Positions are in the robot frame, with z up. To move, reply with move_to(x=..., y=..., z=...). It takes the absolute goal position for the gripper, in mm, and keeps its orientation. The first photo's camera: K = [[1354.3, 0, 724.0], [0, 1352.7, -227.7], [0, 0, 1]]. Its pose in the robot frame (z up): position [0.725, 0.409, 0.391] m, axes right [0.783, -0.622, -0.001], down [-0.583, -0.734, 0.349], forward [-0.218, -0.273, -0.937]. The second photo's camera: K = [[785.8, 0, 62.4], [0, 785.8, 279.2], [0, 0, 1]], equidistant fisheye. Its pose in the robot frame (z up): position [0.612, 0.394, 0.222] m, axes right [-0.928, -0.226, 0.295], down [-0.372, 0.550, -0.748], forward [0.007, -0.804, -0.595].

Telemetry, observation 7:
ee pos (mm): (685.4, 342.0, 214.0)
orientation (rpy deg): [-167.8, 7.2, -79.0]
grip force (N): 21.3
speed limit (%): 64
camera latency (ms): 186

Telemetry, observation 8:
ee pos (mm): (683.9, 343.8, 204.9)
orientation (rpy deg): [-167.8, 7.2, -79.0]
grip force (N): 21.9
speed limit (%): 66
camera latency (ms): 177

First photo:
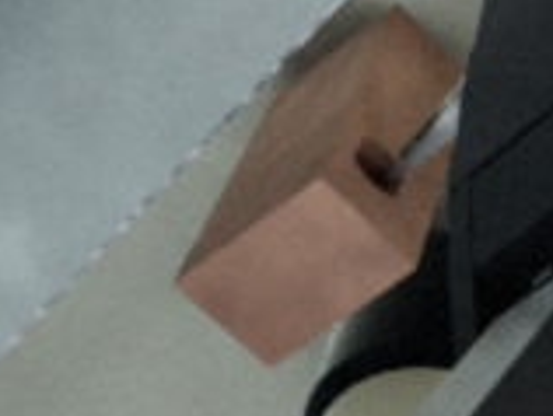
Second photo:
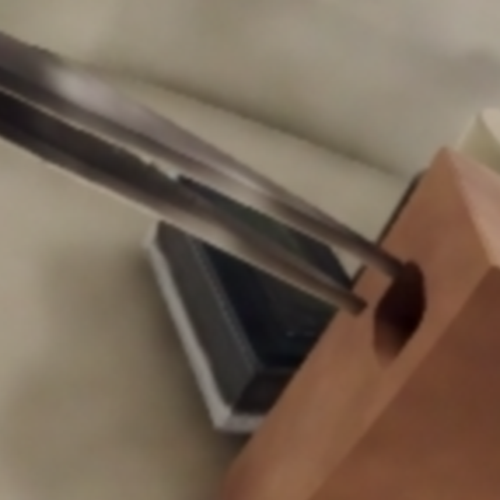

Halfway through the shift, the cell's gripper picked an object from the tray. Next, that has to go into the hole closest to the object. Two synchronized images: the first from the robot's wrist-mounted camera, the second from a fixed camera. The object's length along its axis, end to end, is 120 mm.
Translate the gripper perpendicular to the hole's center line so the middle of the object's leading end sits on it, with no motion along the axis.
move_to(x=683.9, y=345.4, z=204.2)
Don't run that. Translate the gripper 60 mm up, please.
move_to(x=683.9, y=343.8, z=264.9)
